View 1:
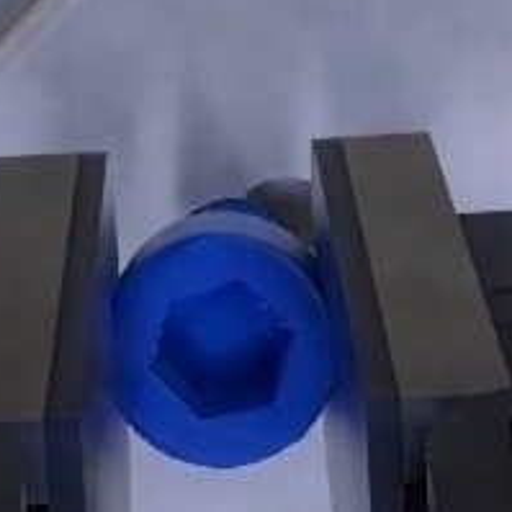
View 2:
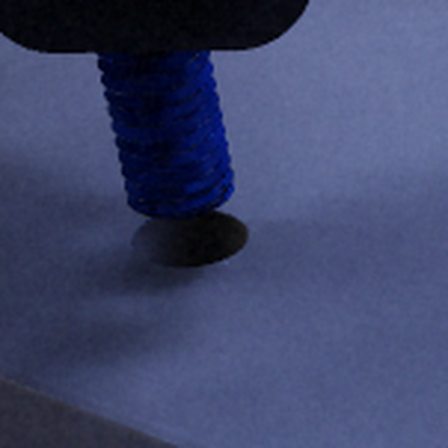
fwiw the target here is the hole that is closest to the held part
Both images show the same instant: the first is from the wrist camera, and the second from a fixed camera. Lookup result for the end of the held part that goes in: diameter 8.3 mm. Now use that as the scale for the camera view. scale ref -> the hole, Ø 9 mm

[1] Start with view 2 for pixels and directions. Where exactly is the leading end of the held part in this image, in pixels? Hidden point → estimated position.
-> [182, 196]
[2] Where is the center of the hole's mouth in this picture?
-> [189, 236]
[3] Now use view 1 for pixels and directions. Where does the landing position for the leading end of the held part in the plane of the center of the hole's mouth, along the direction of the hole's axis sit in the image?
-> [235, 236]
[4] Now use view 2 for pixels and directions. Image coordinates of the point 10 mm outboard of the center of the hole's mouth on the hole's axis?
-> [181, 123]
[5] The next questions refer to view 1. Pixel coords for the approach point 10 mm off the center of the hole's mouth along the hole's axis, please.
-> [287, 289]
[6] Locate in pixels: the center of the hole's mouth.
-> [289, 244]
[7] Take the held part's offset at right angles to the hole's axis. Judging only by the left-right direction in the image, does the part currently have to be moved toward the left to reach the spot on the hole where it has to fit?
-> No
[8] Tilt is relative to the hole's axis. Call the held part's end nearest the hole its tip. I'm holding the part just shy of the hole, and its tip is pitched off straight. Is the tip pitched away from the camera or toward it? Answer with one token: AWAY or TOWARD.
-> AWAY
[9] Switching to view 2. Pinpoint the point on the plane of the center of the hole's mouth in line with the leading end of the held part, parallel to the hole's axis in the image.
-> [187, 259]
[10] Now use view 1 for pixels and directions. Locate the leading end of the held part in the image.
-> [232, 261]
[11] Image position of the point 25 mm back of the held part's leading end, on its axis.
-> [219, 341]
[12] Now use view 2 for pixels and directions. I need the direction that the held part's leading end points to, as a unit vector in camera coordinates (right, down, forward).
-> [0.16, 0.85, 0.50]
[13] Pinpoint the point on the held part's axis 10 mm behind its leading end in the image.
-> [158, 79]
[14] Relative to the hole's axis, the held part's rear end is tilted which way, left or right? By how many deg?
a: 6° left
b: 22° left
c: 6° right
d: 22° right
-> a
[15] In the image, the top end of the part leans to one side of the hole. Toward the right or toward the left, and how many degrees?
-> Toward the left, 6°
